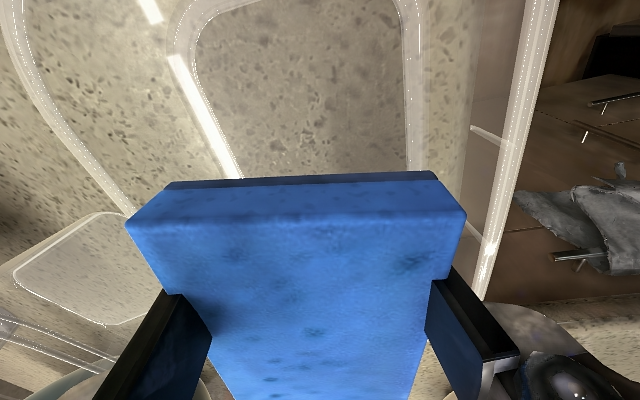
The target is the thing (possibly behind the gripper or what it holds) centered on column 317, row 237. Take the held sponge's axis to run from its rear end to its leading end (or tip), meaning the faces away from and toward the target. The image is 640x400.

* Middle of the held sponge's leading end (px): (312, 299)
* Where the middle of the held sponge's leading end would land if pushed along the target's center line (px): (314, 279)
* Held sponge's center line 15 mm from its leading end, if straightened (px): (310, 339)
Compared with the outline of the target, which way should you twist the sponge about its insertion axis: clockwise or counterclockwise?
Twist it counterclockwise.
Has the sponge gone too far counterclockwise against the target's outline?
No
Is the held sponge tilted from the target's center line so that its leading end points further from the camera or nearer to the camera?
Further
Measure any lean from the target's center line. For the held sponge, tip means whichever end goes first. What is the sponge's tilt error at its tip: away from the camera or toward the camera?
The tip is off by 3° away from the camera.
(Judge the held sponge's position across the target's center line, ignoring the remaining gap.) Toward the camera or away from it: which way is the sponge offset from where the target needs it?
Away
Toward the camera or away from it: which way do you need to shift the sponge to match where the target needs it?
Toward
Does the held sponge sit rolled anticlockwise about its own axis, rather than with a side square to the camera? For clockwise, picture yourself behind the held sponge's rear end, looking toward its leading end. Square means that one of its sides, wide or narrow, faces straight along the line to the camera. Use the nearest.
Yes
